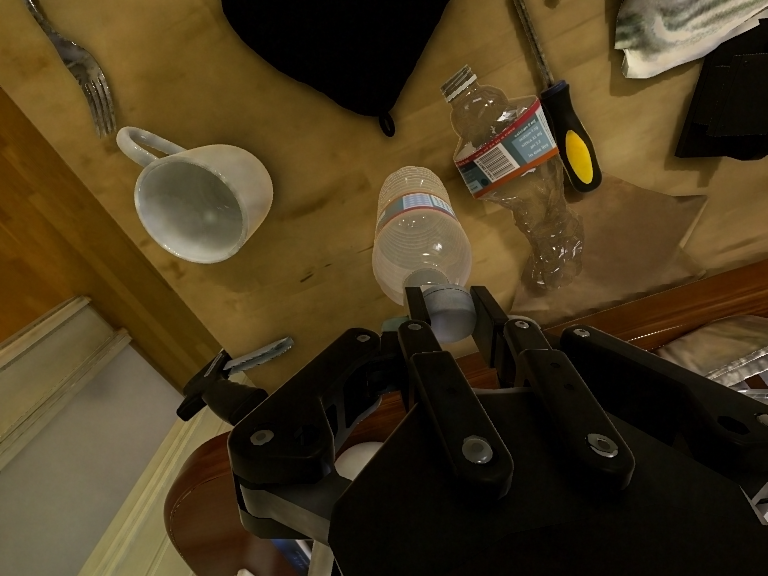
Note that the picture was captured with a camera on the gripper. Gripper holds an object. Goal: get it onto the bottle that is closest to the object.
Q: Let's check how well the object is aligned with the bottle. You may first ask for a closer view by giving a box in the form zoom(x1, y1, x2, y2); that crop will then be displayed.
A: zoom(370, 230, 500, 360)
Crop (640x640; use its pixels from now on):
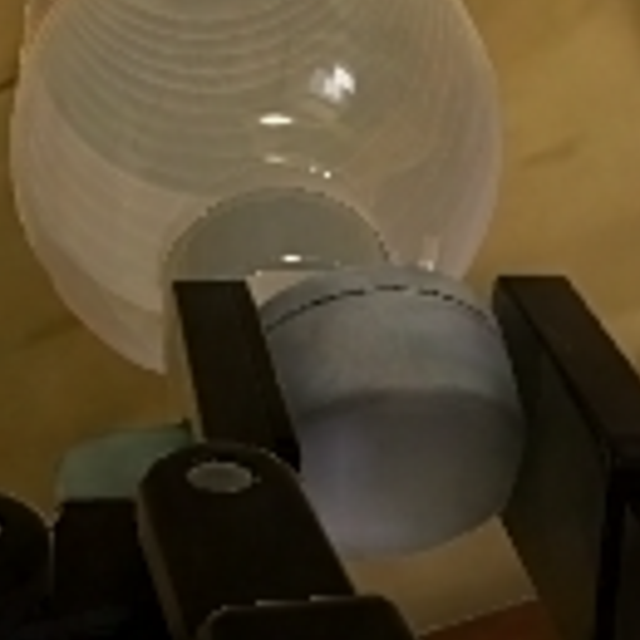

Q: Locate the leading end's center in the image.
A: [360, 358]

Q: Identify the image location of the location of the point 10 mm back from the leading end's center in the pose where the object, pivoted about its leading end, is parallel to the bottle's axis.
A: [373, 417]

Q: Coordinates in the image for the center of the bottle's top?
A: [287, 364]

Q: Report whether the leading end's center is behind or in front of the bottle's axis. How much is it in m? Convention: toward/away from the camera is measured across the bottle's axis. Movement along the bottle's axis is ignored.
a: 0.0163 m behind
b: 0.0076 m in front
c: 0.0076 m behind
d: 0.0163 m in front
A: b

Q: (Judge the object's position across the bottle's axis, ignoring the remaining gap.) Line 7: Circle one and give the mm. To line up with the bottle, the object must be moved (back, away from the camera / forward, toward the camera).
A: Back, away from the camera, 7.6 mm

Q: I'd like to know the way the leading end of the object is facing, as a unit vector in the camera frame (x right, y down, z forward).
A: [-0.05, -0.70, 0.71]

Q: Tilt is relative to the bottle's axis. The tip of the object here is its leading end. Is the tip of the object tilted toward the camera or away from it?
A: toward

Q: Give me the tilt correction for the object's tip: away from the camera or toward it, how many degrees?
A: Away from the camera, 15°

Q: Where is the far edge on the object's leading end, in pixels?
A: [374, 445]

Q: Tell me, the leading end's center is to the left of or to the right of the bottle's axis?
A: right

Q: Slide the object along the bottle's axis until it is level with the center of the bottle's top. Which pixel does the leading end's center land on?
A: [345, 290]

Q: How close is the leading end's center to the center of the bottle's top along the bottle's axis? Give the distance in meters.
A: 0.0131 m

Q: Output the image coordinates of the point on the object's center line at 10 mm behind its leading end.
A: [378, 437]
